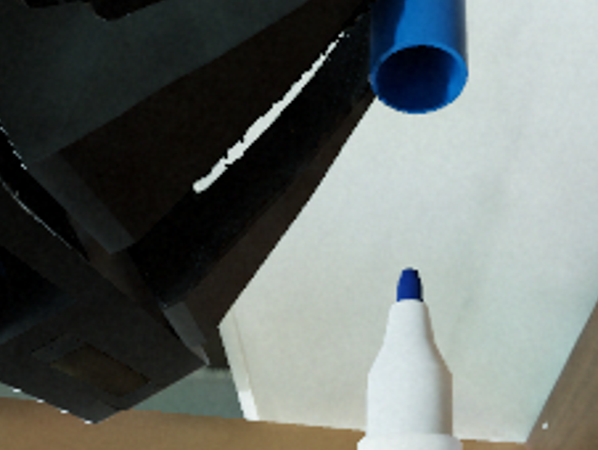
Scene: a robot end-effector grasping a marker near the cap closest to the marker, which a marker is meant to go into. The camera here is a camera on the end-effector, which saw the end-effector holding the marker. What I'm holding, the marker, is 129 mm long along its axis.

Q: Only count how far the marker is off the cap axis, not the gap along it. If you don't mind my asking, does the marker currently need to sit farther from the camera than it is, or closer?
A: closer

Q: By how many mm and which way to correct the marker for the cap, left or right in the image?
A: 1.9 mm right

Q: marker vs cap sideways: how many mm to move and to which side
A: 1.9 mm, right

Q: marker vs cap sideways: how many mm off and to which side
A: 1.9 mm, left
